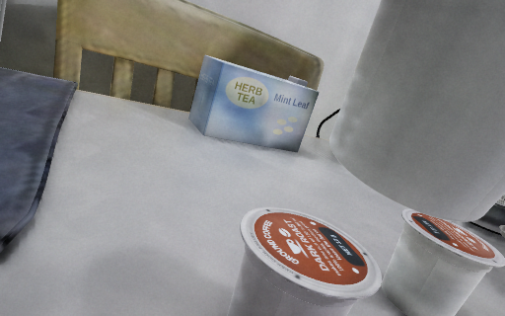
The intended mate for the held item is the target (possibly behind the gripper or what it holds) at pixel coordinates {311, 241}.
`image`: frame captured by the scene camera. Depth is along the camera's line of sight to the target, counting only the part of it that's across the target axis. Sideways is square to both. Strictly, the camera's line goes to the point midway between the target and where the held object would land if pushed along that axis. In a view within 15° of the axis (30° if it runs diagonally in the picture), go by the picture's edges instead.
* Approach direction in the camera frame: [-0.30, 0.91, 0.28]
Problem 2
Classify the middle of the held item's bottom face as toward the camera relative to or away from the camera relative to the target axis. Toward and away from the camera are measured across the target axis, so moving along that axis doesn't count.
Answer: Toward
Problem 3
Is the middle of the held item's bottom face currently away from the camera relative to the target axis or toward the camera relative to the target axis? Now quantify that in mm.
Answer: 23 mm toward
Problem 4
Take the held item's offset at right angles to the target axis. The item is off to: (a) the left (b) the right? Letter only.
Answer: b
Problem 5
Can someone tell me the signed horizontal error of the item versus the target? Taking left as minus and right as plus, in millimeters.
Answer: +15 mm
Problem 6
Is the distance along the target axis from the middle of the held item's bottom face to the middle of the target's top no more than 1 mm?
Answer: No
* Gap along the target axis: 38 mm
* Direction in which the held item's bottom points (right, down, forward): [-0.29, 0.84, 0.46]
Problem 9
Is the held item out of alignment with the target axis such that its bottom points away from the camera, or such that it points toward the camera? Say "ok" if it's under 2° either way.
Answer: Away
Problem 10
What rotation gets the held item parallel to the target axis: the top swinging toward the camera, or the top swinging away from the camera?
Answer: Away
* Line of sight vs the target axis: 64°
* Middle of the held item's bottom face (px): [400, 171]
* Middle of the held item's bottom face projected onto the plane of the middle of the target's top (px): [341, 297]
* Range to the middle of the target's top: 12.1 cm
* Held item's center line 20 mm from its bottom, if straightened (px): [439, 90]
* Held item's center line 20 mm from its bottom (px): [447, 93]
